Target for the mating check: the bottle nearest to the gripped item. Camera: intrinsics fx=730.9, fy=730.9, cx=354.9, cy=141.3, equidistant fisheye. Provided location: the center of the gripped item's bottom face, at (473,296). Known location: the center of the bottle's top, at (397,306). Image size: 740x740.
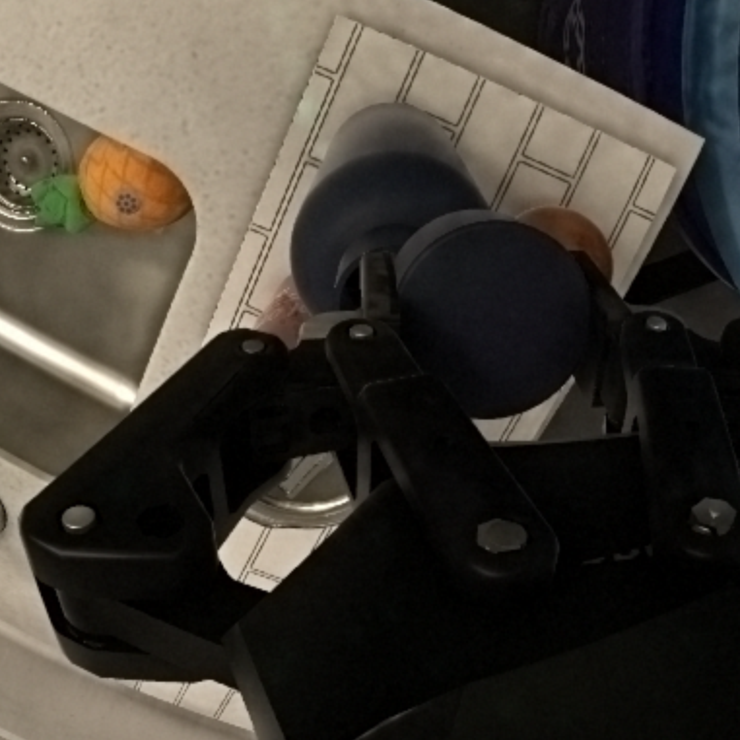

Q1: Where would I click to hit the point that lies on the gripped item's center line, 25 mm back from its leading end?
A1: (491,320)
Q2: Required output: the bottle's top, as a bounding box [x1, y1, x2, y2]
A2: [332, 245, 461, 364]
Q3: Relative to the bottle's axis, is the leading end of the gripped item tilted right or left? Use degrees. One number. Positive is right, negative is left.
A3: -4
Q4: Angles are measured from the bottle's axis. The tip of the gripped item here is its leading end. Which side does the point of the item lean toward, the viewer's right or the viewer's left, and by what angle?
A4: The viewer's left, 4°
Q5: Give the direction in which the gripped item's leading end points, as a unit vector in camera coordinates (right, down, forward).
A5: [0.01, 0.01, 1.00]
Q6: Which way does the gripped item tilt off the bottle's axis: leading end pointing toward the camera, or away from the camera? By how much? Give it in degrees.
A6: Away, 9°
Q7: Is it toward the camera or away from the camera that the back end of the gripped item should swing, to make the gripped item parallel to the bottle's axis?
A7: Away
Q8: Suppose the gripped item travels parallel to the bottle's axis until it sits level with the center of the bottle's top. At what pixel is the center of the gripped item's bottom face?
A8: (461,260)
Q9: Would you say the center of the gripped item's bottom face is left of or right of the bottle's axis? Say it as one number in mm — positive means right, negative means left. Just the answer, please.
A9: 19.8
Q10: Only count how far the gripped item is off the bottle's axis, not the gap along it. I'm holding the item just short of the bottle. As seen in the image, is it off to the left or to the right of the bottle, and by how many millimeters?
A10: To the right, 19.8 mm
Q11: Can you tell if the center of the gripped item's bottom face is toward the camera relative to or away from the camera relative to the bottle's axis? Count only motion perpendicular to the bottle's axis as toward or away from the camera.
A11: Toward
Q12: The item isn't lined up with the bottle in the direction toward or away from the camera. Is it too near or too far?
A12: Too near
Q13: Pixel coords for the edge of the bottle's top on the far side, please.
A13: (407,364)
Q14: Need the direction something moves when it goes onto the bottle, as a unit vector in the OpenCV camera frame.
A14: [0.04, -0.16, 0.99]
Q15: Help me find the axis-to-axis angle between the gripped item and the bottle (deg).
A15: 10°
